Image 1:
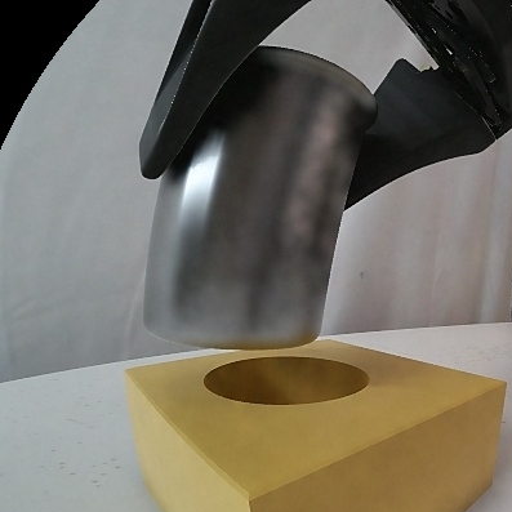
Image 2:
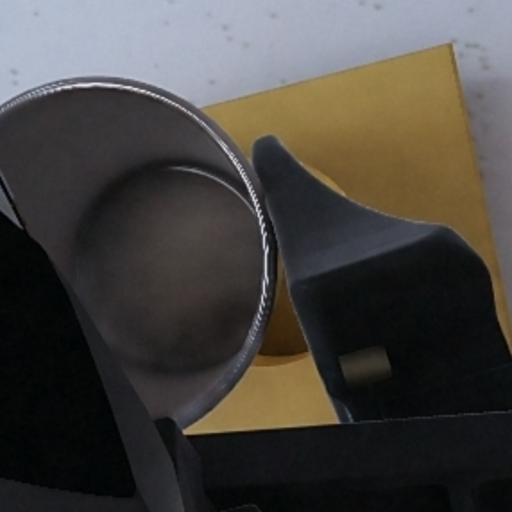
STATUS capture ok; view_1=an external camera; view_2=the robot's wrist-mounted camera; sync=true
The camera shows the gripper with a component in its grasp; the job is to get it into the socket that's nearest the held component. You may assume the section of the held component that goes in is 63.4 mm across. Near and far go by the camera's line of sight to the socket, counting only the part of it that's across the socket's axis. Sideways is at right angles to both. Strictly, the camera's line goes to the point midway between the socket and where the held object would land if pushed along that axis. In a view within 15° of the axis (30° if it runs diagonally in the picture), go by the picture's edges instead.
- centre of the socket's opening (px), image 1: (286, 375)
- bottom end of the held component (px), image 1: (231, 332)
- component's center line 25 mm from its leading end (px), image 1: (240, 255)
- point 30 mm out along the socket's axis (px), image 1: (289, 293)
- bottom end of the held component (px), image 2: (175, 266)
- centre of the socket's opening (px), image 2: (261, 261)
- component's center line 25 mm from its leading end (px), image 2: (155, 266)
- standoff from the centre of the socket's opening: 18 mm
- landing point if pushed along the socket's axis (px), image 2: (190, 268)
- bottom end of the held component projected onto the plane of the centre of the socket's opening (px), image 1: (232, 384)
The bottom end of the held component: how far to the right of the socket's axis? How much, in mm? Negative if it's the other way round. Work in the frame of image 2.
-22
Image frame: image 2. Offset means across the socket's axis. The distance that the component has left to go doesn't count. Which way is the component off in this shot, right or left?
It's off to the left.
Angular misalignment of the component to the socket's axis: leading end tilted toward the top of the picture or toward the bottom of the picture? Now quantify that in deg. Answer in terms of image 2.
1 deg up
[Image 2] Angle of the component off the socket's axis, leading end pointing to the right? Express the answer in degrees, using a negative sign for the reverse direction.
-4
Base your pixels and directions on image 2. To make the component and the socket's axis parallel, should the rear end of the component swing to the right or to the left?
left
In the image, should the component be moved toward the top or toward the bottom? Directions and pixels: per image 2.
Top
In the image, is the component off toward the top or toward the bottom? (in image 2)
Bottom
